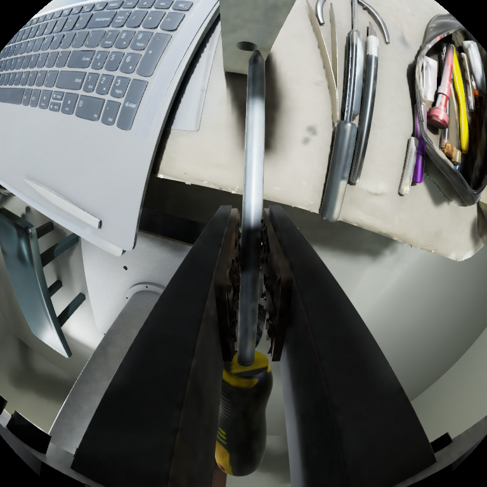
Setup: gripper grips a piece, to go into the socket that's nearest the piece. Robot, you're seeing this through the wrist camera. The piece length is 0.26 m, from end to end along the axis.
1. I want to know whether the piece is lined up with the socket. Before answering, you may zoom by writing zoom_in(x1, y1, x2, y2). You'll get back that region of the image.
zoom_in(210, 20, 310, 120)
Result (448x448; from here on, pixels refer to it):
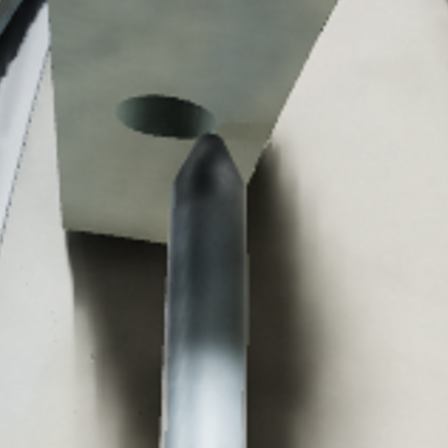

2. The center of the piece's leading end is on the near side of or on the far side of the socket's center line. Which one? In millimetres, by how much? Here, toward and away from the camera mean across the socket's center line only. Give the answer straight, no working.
far side, 1 mm

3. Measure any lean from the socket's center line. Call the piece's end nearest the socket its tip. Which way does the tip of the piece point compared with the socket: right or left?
Left

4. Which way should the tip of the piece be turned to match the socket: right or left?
Right

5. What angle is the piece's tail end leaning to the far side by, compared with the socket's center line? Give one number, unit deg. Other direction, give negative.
-19

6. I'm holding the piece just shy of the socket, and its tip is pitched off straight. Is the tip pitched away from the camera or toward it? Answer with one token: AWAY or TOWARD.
AWAY

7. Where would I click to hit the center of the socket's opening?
(165, 118)

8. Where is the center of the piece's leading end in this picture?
(209, 135)

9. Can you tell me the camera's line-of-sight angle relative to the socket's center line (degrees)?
63 degrees

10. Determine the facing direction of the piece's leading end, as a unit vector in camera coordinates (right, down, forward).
[0.04, -0.99, -0.11]

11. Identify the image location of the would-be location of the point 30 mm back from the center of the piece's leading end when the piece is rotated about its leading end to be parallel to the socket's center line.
(162, 376)

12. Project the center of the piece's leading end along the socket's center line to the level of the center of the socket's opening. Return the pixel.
(210, 129)
